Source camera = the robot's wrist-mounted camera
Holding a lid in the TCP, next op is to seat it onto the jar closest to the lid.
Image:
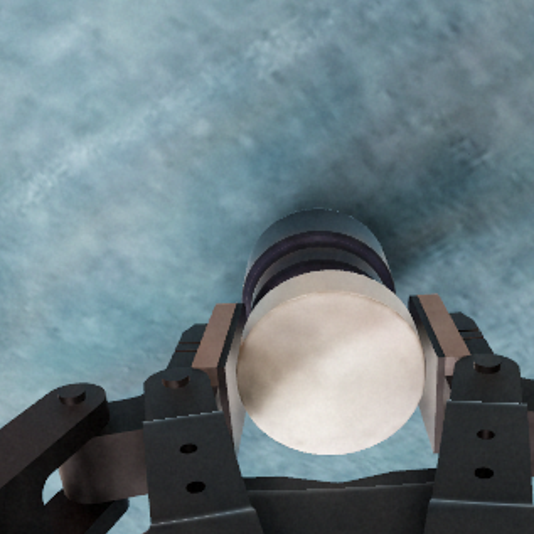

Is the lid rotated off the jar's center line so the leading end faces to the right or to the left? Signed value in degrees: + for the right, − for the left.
1
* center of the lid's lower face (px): (329, 351)
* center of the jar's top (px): (321, 328)
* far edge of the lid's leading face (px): (336, 424)
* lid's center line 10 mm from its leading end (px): (331, 374)
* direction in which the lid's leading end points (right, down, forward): [-0.03, -0.34, 0.94]
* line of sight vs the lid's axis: 28 degrees
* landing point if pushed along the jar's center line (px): (327, 328)
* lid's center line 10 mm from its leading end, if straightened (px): (332, 376)
